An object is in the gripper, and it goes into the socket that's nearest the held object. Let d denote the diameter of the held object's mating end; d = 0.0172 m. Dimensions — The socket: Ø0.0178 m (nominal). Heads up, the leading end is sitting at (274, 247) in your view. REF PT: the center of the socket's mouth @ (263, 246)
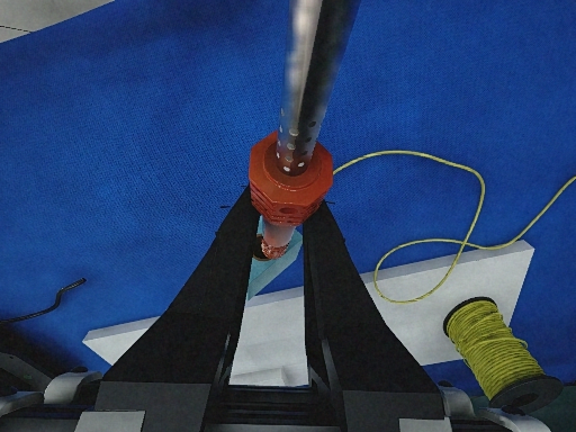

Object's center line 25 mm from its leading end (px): (276, 237)
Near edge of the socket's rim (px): (261, 258)
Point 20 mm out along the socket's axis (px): (264, 233)
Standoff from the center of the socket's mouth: 3.3 mm
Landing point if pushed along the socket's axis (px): (273, 249)
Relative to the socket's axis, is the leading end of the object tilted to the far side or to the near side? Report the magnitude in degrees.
12 degrees to the far side
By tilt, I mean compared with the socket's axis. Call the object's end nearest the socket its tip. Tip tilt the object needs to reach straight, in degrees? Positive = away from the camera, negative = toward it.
-12°
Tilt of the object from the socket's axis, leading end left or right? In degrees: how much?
0 degrees
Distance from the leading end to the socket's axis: 7.4 mm
